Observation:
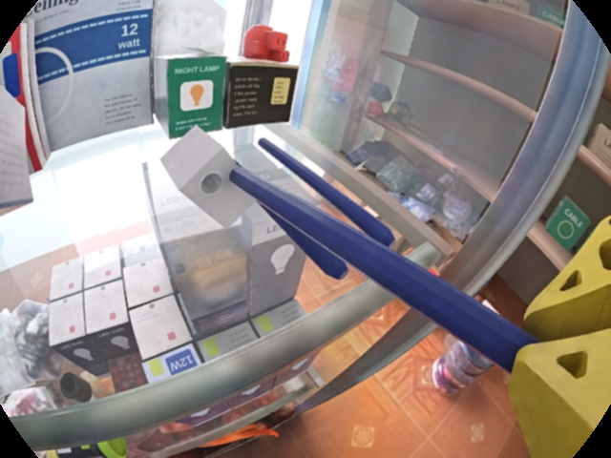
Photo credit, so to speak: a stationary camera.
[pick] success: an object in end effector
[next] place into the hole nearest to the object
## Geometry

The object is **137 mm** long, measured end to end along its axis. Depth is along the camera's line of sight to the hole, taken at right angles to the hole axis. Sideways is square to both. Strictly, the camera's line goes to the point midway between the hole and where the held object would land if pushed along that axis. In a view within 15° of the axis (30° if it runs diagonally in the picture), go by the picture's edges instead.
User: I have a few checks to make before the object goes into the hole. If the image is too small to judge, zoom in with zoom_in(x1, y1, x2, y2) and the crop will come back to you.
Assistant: zoom_in(170, 120, 280, 230)
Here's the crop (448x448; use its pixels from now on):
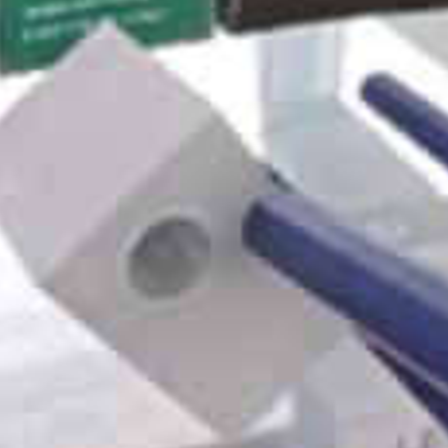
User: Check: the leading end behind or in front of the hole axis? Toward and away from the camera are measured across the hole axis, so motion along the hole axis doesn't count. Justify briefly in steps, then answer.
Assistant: Leading end at (275,225), hole at (170,258)
Gap along the axis ≈ 2.0 mm
Pushed straight in, it lands at (265,217)
Its miss has a component of 39.1 px away from the viewer
Scale that way ≈ 7.45 px/mm
Offset = 39.1 / 7.45 = 5.2 mm
Answer: behind
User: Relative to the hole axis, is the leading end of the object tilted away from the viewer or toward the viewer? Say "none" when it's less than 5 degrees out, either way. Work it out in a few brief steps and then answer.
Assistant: Leading end at (275,225)
20 mm back along its center line: (387,294)
If it were straight, that would be at (384,324)
The difference has a component of 16.9 px toward the viewer
At about 7.34 px/mm, that's 16.9 / 7.34 = 2.3 mm
Its back end leans asin(2.3 / 20) = 7° that way, so its leading end points away from the viewer
Answer: away
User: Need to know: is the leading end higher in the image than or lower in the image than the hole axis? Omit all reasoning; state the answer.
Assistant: higher
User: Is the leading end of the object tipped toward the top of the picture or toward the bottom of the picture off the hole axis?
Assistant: down
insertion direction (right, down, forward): [-0.66, -0.58, 0.47]
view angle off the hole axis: 38 degrees
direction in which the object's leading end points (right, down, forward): [-0.69, -0.46, 0.56]
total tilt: 9 degrees
